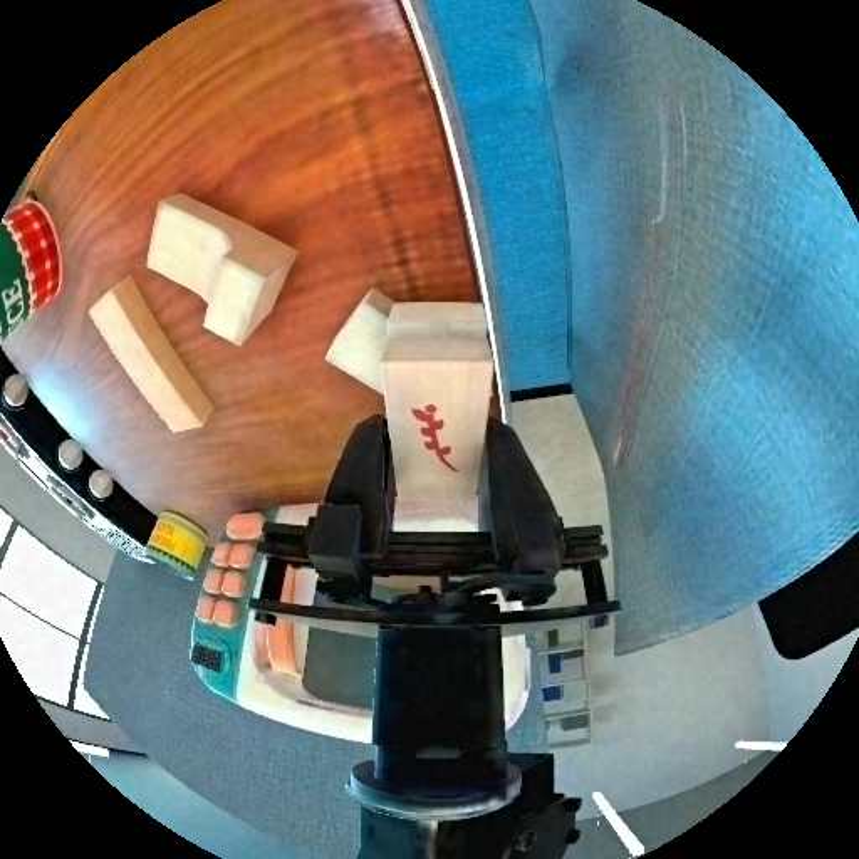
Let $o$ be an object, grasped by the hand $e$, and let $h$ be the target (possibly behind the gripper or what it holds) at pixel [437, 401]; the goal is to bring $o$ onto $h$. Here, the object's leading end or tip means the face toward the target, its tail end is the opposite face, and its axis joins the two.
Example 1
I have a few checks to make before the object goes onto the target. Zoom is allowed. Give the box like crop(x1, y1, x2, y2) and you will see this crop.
crop(310, 280, 550, 520)
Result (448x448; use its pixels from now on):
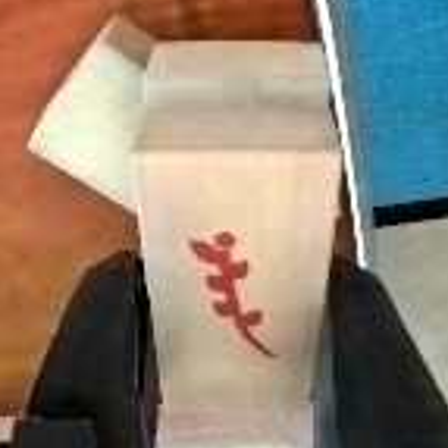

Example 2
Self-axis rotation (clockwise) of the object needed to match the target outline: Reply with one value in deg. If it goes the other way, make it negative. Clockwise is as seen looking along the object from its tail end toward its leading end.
-0.2

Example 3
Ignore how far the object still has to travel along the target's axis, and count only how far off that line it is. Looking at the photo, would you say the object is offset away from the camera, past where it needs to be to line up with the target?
Yes

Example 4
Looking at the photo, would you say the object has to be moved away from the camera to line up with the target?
No

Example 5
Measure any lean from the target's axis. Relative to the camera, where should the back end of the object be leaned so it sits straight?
Away from the camera

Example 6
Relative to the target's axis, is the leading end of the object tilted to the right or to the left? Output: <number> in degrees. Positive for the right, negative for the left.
-1.0

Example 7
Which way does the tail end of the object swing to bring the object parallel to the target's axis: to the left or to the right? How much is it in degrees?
1.0° left
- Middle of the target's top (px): [237, 227]
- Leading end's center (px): [236, 254]
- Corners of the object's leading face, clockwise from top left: [143, 106], [331, 106], [303, 361], [169, 360]
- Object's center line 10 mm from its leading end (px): [236, 291]
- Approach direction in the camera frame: [0.04, -0.72, 0.69]
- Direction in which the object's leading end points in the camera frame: [0.02, -0.67, 0.74]
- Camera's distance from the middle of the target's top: 11.3 cm
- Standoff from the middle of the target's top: 3.2 mm
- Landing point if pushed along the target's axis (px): [237, 242]
